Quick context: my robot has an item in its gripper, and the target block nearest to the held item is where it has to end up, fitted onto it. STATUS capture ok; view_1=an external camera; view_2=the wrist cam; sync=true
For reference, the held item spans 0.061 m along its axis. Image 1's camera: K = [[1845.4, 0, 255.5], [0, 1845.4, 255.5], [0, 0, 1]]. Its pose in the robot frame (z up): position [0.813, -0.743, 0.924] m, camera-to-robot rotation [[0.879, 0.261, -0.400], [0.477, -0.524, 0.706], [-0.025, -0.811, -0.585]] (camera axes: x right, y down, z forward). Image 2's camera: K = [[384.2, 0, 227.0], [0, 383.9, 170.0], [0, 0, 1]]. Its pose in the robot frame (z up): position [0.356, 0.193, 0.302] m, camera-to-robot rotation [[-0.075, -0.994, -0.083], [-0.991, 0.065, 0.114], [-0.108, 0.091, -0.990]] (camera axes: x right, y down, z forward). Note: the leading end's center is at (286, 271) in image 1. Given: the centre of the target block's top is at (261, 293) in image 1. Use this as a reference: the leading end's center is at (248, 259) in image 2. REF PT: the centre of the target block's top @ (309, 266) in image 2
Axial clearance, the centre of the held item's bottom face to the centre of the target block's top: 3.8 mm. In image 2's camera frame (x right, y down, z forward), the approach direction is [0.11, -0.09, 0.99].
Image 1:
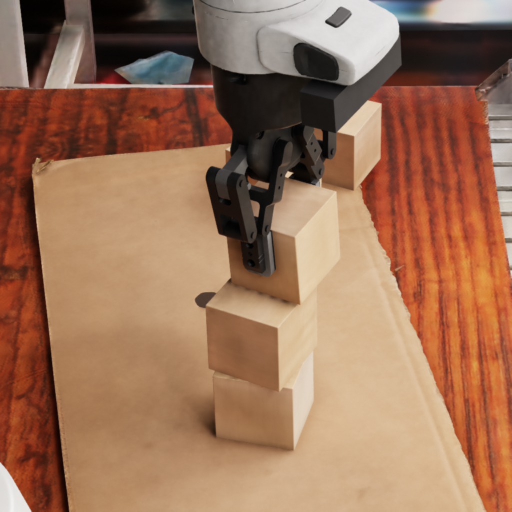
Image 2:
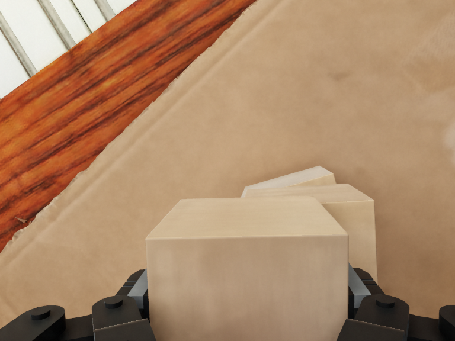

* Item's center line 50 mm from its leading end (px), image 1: (281, 215)
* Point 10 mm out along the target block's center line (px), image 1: (261, 282)
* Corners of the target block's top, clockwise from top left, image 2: (238, 206), (375, 198), (381, 327), (247, 330)
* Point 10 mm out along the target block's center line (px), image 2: (311, 274)
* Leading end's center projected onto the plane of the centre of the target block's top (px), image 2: (248, 256)
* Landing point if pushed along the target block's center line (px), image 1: (286, 275)

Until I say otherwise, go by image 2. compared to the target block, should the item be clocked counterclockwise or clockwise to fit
counterclockwise

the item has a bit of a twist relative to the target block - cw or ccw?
cw

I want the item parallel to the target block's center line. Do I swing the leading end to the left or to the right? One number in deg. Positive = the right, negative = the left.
2.9

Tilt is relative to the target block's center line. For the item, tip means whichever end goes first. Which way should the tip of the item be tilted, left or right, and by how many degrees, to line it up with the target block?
Right, 2.9 degrees

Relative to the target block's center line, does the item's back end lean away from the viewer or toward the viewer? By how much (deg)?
Away, 1.7 degrees

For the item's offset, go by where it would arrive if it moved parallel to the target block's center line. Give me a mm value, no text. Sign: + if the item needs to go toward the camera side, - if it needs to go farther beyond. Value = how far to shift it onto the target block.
-6

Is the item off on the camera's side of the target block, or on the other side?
the camera's side
